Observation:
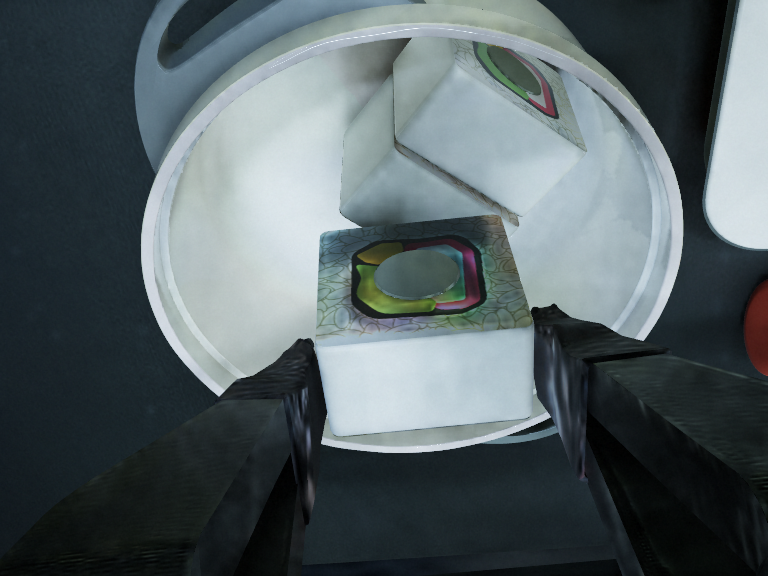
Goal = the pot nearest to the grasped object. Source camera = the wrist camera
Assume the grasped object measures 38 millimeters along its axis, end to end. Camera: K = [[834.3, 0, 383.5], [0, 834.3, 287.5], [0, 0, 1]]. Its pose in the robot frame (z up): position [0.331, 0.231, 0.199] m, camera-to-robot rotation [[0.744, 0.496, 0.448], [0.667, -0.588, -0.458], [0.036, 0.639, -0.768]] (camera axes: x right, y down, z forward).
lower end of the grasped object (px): (413, 265)
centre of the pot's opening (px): (413, 282)
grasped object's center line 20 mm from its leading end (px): (421, 323)
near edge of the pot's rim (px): (388, 39)
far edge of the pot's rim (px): (430, 445)
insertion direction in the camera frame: [-0.04, -0.64, 0.77]
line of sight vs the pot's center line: 40°
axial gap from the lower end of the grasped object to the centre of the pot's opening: 2.9 mm
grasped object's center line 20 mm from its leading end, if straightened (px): (420, 329)
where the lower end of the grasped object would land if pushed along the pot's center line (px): (412, 257)
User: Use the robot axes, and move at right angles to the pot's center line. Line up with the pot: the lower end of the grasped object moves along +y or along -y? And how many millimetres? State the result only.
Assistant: 5.0 mm -y
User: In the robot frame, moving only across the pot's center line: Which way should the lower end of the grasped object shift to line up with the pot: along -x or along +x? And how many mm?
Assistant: 4.9 mm +x
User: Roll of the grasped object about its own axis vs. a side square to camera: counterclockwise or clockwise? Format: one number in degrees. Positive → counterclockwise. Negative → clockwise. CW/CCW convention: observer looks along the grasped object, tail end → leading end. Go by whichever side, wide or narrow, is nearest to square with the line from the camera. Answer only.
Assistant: -2
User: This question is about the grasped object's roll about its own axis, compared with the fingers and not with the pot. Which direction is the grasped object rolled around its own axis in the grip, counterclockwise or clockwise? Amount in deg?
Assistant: 0°
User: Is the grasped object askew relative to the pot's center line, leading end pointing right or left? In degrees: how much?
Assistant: 1° left
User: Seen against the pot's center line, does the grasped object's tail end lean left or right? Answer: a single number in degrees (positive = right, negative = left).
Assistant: 1
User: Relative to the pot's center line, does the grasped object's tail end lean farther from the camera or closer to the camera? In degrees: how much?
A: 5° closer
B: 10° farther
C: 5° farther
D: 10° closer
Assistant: A
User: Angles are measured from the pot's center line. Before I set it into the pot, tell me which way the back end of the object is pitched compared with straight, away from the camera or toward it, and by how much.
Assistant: Toward the camera by 5°
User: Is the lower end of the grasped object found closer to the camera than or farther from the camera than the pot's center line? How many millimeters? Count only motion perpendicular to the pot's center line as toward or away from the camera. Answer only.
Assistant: 6.9 mm closer
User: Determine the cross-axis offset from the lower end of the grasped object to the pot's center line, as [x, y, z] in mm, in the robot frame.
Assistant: [4.9, -5.0, 0.0]
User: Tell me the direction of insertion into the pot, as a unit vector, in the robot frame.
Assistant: [0.00, 0.00, -1.00]
